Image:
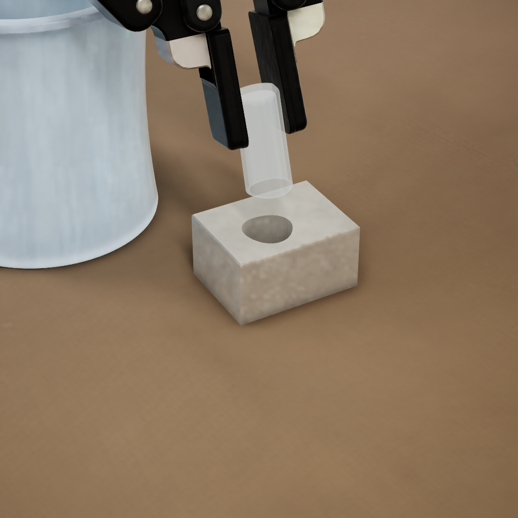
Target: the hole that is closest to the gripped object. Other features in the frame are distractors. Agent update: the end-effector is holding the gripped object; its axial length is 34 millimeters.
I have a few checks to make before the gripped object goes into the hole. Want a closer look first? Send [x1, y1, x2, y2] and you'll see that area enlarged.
[100, 30, 350, 280]
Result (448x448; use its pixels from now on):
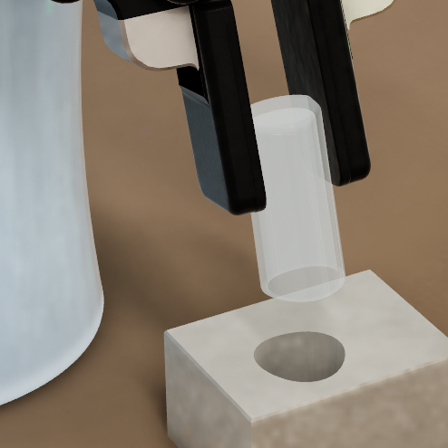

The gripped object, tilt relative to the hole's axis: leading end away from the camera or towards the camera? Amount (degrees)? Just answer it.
towards, 6°

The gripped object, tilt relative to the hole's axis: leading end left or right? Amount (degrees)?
right, 7°

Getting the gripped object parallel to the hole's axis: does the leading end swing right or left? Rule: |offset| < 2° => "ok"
left

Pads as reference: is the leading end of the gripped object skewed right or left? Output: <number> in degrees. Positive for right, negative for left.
0

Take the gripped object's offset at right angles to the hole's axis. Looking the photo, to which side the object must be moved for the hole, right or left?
Left

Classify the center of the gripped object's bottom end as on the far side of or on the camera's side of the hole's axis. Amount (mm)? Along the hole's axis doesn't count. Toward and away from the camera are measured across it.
camera's side, 0.1 mm
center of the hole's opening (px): (301,355)
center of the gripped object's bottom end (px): (304,283)
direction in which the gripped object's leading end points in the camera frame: [0.13, 0.87, 0.48]
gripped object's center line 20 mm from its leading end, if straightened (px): (305,187)
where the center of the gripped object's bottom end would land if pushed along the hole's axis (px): (304,356)
